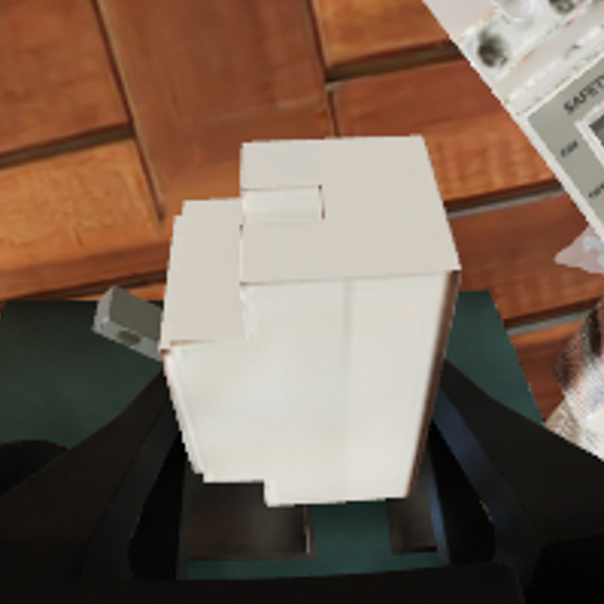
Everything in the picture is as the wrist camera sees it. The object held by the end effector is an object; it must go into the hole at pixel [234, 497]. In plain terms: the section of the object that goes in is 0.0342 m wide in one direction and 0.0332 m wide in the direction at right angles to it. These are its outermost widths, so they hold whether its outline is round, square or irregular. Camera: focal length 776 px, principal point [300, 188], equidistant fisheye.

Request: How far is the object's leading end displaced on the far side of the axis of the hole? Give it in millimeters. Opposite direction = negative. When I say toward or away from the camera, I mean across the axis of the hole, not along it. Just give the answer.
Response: 9.6
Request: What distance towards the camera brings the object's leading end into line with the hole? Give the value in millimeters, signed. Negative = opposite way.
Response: 9.6
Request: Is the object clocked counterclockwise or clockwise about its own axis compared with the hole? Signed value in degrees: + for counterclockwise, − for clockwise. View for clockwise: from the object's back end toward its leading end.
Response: 0
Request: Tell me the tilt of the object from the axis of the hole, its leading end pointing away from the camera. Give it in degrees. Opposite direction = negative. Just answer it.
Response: 16
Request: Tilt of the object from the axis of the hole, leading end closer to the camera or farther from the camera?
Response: farther
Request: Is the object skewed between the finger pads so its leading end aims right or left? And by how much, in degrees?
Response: 0 degrees
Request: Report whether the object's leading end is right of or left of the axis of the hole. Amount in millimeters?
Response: 24.3 mm right
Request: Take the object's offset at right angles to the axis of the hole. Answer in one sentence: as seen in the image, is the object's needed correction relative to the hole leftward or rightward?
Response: Its needed correction is leftward.
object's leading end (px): [335, 440]
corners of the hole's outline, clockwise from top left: [170, 446], [303, 444], [309, 553], [157, 554]
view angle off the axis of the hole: 41 degrees
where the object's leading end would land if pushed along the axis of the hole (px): [334, 465]
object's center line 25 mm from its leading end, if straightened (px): [337, 360]
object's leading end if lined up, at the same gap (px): [232, 472]
